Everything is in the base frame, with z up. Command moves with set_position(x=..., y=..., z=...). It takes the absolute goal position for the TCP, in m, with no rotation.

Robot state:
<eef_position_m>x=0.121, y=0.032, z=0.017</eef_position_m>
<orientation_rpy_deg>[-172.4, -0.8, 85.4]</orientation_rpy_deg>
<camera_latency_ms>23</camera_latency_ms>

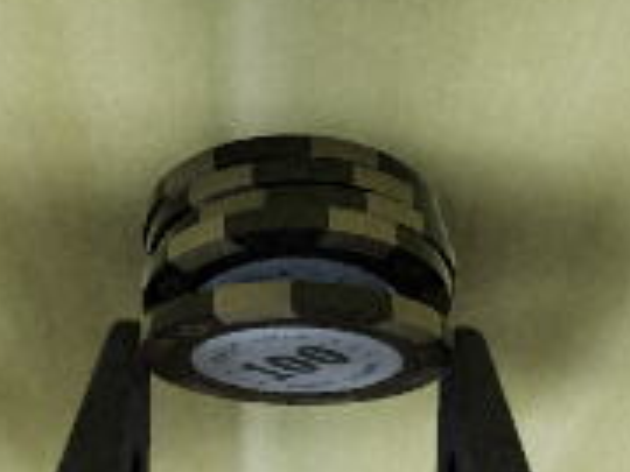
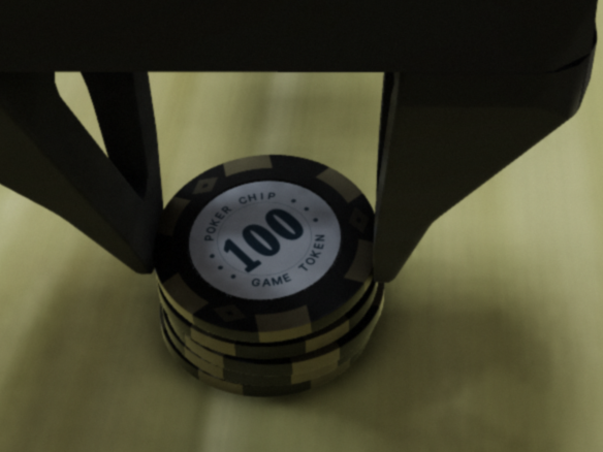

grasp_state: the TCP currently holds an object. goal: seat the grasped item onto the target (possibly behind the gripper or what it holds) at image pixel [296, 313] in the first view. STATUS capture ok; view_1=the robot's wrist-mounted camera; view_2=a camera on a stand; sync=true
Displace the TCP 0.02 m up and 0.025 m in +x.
set_position(x=0.146, y=0.032, z=0.037)
